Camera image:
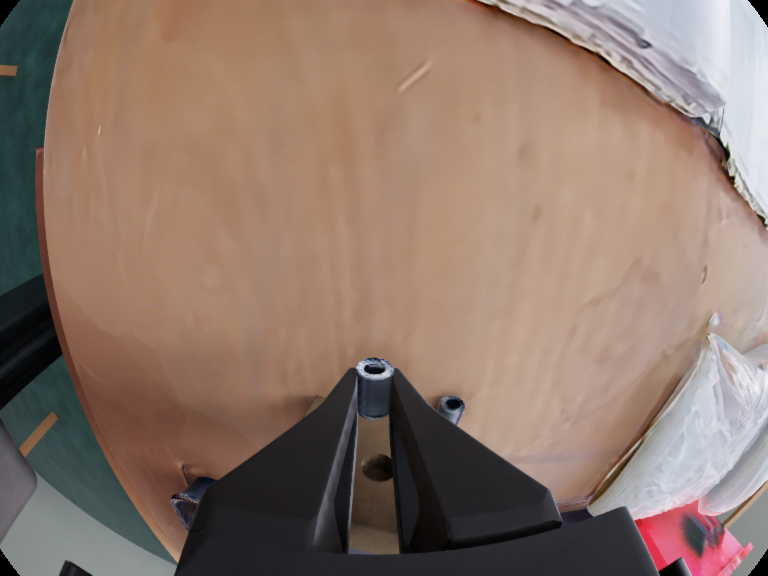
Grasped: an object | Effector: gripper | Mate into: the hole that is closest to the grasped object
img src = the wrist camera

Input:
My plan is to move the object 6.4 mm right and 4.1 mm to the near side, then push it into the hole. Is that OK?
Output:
Not yet. Swing the object's back end 6° right, pivoting on its leading end. Then make that move, and push it straight in.
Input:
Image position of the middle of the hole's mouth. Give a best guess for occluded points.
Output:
(378, 467)
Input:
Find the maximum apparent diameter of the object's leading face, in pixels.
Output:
35 px
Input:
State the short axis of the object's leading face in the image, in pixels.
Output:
23 px
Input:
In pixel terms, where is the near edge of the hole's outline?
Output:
(376, 481)
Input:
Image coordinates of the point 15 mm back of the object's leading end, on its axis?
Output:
(374, 376)
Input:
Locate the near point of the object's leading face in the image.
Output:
(370, 421)
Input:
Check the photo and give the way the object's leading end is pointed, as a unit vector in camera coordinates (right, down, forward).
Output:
[-0.03, 0.93, 0.36]
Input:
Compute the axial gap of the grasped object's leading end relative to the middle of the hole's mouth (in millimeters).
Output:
28.8 mm
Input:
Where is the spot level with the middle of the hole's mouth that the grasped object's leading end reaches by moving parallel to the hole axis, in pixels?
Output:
(365, 456)
